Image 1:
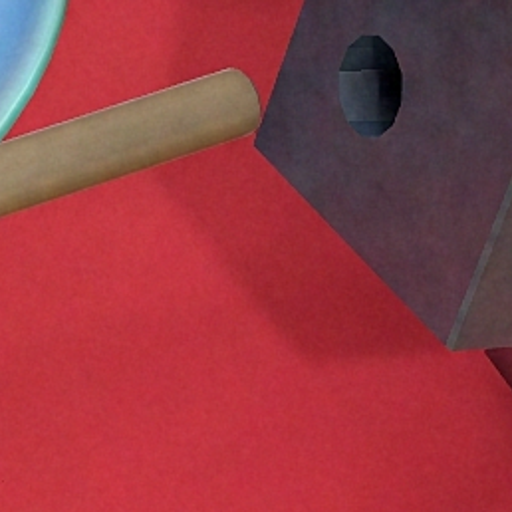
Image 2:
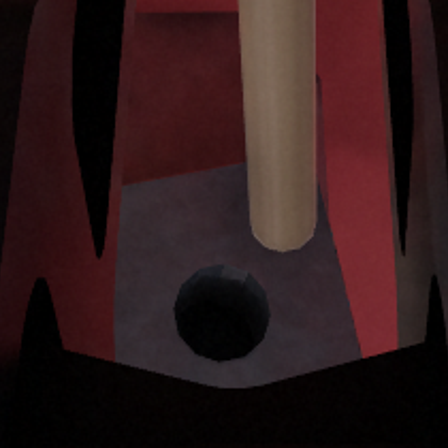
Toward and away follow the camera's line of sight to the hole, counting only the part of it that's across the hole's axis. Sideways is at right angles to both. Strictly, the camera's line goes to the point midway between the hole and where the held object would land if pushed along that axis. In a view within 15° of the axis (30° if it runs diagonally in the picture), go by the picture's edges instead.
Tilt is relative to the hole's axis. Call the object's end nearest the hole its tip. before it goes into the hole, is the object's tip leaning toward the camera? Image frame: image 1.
yes

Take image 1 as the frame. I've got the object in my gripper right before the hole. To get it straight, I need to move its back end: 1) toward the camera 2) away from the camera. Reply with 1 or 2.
1

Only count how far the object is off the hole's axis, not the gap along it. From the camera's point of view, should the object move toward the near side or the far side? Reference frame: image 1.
Toward the near side.

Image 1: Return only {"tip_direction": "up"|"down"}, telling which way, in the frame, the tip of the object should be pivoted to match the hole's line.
{"tip_direction": "down"}

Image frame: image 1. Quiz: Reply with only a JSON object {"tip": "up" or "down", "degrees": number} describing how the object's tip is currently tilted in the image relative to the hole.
{"tip": "up", "degrees": 14.1}

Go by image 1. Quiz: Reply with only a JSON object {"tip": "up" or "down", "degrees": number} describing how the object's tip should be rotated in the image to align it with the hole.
{"tip": "down", "degrees": 14.1}

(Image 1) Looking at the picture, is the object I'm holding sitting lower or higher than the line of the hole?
lower

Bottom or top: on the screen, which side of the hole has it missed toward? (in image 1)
bottom
